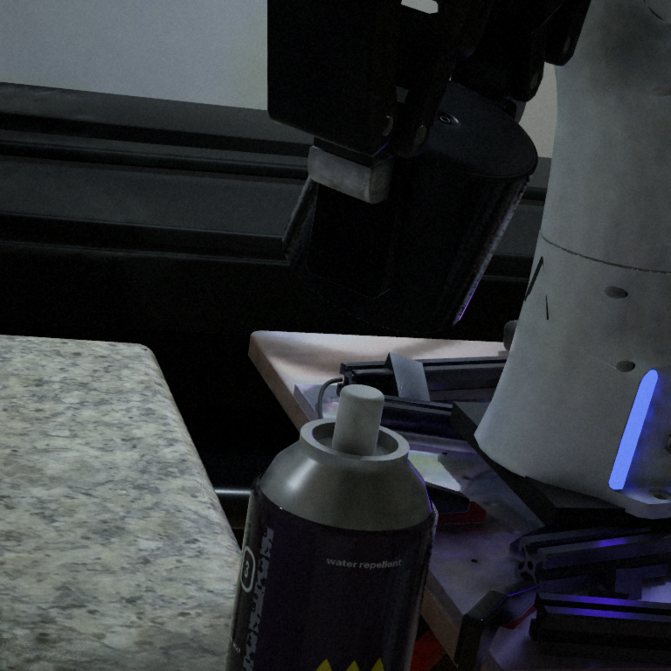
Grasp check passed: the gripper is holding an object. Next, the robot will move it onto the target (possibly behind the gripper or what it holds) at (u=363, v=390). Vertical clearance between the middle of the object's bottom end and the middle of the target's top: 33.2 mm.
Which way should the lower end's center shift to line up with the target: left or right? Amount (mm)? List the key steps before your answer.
Lower end at (374, 270), target at (363, 390)
Gap along the axis ≈ 33.2 mm
Pushed straight on, it lands at (355, 388)
Its miss has a component of 8.6 px left
Scale that way ≈ 3.71 px/mm
Offset = 8.6 / 3.71 = 2.3 mm
So: 2.3 mm right

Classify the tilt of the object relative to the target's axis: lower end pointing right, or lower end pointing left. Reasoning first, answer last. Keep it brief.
Lower end at (374, 270)
30 mm back along its center line: (418, 177)
If it were straight, that would be at (392, 159)
The difference has a component of 27.9 px right
At about 3.9 px/mm, that's 27.9 / 3.9 = 7.2 mm
Its top leans asin(7.2 / 30) = 14° that way, so its lower end points left
So: Left

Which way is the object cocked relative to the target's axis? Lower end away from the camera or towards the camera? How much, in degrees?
15° away
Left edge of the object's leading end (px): (282, 234)
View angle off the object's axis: 61°
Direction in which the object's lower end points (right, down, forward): [-0.36, 0.77, 0.53]
